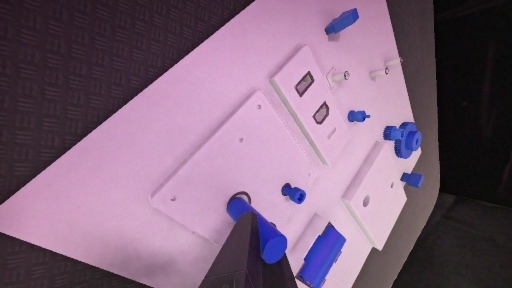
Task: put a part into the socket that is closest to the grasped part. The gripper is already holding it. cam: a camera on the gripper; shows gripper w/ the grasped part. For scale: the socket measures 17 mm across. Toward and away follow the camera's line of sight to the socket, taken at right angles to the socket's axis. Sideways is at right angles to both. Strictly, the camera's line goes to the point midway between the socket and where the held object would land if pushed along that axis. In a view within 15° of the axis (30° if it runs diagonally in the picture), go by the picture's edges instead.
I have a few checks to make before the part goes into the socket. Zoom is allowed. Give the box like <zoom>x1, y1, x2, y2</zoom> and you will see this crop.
<zoom>180, 178, 290, 288</zoom>
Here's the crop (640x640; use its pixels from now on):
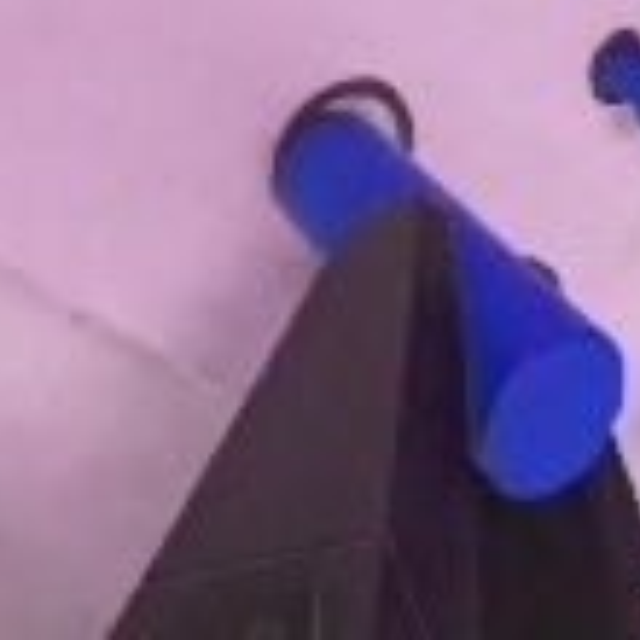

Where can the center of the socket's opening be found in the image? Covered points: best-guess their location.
(346, 155)

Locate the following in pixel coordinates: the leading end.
(326, 165)

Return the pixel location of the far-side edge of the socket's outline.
(380, 190)

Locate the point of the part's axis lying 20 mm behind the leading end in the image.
(400, 245)

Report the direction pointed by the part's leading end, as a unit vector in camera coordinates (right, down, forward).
[-0.52, -0.16, 0.84]

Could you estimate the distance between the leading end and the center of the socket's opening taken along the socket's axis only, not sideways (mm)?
6

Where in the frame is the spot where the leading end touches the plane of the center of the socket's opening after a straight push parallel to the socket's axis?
(307, 146)

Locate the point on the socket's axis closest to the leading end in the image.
(366, 175)

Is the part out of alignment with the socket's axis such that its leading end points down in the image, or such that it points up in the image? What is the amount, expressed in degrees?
1° up

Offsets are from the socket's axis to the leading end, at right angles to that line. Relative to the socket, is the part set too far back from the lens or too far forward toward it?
Too far forward toward the lens, 6 mm.

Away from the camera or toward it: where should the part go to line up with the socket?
Away from it

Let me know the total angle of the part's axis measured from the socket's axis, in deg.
2

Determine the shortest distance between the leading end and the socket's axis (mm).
6
